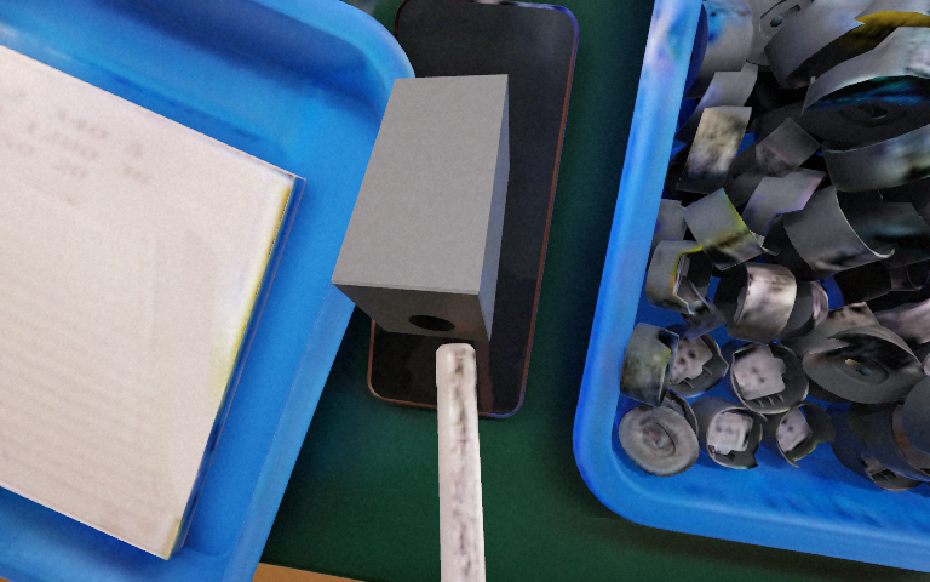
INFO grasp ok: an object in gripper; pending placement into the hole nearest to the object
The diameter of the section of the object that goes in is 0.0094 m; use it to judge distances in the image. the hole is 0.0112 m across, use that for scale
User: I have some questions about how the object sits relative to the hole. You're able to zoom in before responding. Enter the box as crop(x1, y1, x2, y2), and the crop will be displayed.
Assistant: crop(310, 240, 580, 510)
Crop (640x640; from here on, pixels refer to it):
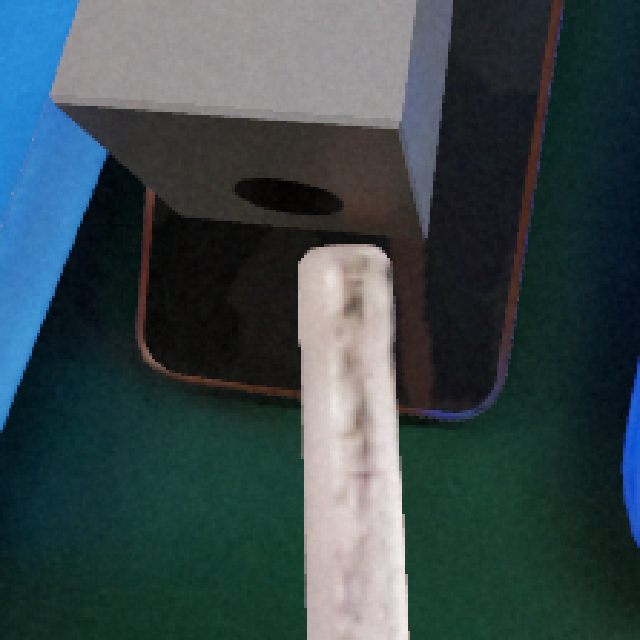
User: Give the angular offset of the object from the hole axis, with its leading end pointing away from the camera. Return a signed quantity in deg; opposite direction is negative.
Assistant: -6
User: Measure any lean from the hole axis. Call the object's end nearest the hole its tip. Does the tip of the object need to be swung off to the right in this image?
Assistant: Yes.
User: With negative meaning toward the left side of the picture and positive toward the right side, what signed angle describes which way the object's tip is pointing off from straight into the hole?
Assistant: -11°
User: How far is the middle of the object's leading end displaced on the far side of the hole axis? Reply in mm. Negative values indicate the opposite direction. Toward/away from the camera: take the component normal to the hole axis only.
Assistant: 1.0
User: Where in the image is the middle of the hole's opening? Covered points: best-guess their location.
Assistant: x=288, y=197
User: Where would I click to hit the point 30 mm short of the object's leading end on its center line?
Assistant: x=354, y=593
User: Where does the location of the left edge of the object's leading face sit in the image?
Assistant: x=297, y=250
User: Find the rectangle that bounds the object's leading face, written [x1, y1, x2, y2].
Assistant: [299, 243, 389, 254]
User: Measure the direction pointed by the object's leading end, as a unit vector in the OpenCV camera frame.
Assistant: [-0.04, -0.96, 0.27]
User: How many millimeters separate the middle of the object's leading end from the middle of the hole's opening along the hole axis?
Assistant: 3.9 mm
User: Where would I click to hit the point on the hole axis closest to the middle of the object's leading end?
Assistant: x=281, y=236
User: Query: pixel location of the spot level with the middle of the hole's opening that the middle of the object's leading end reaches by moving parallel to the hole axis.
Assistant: x=350, y=210
